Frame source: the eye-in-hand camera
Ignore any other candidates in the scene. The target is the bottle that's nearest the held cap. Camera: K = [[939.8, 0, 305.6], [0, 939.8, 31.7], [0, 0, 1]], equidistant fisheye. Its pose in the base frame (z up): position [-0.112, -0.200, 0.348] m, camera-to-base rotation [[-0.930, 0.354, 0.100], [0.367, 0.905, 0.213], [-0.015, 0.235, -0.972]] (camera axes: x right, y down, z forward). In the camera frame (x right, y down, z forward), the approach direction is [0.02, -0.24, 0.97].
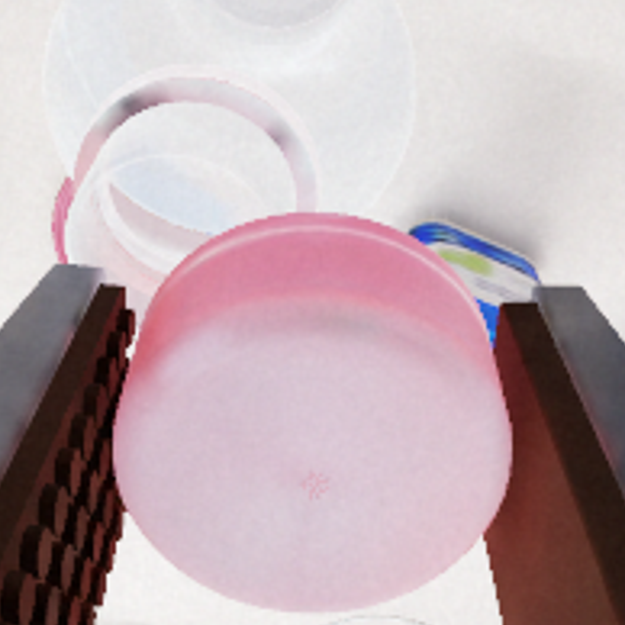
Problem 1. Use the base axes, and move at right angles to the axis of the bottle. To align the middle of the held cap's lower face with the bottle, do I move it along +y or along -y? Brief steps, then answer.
Move right ≈ -15.4 mm, along [-0.86, 0.52, 0.00]
Move to the far side ≈ 2.6 mm, along [0.52, 0.86, 0.00]
y: -15.4 × 0.52 + 2.6 × 0.86 = -5.8 mm
Answer: -y
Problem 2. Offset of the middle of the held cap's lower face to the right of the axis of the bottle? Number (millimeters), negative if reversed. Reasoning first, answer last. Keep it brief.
Leading end at [313, 373], bottle at [176, 251]
Gap along the axis ≈ 23.8 mm
Pushed straight on, it lands at [315, 254]
Its miss has a component of 137.4 px right
Scale that way ≈ 8.93 px/mm
Offset = 137.4 / 8.93 = 15.4 mm
Answer: 15.4
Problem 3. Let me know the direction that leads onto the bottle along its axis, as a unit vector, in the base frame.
[0.00, 0.00, -1.00]
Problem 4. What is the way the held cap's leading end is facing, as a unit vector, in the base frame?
[0.03, 0.07, -1.00]
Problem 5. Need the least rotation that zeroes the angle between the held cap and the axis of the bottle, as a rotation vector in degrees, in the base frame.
[-4, 2, 0]
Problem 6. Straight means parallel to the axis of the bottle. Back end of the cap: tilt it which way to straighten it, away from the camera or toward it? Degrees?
Away from the camera, 4°
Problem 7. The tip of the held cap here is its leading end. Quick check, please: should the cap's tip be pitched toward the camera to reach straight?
Yes
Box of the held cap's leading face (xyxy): [137, 209, 490, 510]
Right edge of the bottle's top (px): [291, 270]
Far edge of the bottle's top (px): [164, 346]
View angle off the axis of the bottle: 28 deg
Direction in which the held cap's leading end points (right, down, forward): [0.01, -0.16, 0.99]
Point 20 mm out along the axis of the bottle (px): [146, 346]
